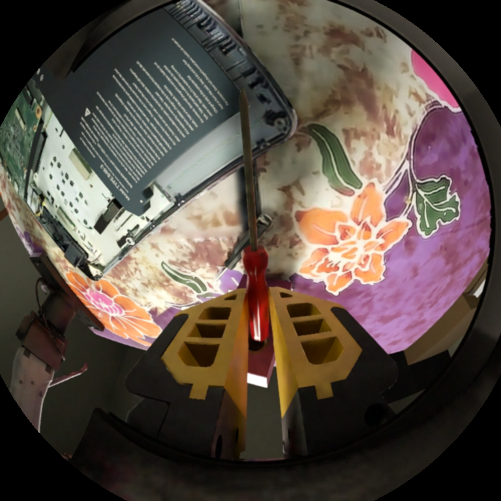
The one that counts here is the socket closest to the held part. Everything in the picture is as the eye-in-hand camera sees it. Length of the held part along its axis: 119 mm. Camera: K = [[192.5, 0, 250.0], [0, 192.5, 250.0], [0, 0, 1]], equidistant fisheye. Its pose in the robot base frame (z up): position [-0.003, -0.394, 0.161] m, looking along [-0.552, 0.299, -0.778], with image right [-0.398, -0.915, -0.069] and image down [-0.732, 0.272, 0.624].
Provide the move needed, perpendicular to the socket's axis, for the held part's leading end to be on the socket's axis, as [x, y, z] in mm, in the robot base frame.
[1.4, 4.1, -2.0]

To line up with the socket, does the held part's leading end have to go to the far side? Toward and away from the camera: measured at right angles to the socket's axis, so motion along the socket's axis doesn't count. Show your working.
Leading end at (260, 336), socket at (253, 339)
Gap along the axis ≈ 8.3 mm
Pushed straight in, it lands at (260, 342)
Its miss has a component of 3.9 px to the near side
Scale that way ≈ 1.41 px/mm
Offset = 3.9 / 1.41 = 2.8 mm
=> Yes

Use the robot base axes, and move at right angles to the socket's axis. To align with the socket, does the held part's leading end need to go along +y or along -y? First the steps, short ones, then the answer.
Move right ≈ -3.9 mm, along [-0.31, -0.93, -0.18]
Move to the far side ≈ 2.8 mm, along [0.06, 0.17, -0.98]
y: -3.9 × -0.93 + 2.8 × 0.17 = 4.1 mm
=> +y

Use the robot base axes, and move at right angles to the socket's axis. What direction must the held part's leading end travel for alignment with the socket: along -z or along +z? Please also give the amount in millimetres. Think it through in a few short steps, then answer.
Move right ≈ -3.9 mm, along [-0.31, -0.93, -0.18]
Move to the far side ≈ 2.8 mm, along [0.06, 0.17, -0.98]
z: -3.9 × -0.18 + 2.8 × -0.98 = -2.0 mm
=> -z, 2.0 mm

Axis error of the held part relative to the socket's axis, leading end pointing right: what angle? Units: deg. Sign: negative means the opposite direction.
-2

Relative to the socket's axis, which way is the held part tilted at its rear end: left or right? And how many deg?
Right, 2°

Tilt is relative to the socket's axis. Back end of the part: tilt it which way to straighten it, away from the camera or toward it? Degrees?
Toward the camera, 9°

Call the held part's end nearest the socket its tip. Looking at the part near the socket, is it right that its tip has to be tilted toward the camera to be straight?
No

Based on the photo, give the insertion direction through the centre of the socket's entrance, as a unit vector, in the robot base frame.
[-0.95, 0.32, 0.00]

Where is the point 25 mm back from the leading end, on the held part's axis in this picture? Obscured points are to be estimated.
(258, 308)

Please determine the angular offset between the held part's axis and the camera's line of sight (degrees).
35°

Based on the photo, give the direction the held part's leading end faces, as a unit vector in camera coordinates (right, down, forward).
[0.07, 0.87, 0.49]

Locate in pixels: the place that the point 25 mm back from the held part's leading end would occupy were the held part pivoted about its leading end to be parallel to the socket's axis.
(257, 314)

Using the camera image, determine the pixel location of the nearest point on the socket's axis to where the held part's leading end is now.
(252, 333)

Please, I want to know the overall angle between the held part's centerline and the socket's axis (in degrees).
9°
